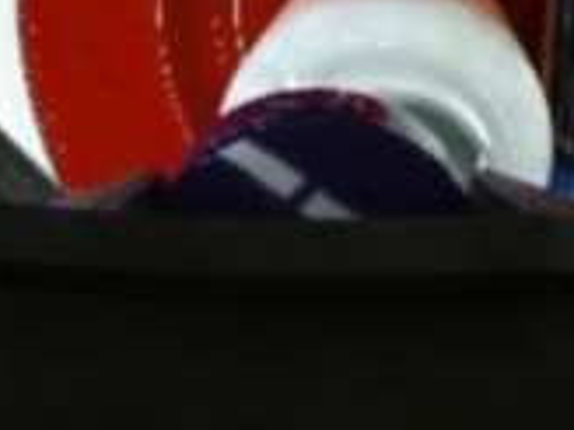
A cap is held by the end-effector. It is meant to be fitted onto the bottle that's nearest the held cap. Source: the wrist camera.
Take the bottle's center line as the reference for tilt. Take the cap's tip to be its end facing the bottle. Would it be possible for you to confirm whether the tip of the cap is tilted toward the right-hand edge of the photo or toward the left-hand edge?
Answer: It is tilted toward the left-hand edge.
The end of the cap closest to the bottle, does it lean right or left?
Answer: It leans left.
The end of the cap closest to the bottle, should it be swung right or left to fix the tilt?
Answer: It should be swung right.
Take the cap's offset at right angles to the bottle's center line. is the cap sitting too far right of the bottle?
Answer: no
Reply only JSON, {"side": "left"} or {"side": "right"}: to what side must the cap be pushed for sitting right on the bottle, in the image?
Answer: {"side": "right"}
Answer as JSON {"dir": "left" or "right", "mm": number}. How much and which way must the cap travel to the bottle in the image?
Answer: {"dir": "right", "mm": 9.0}
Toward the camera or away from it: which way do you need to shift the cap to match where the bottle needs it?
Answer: Toward
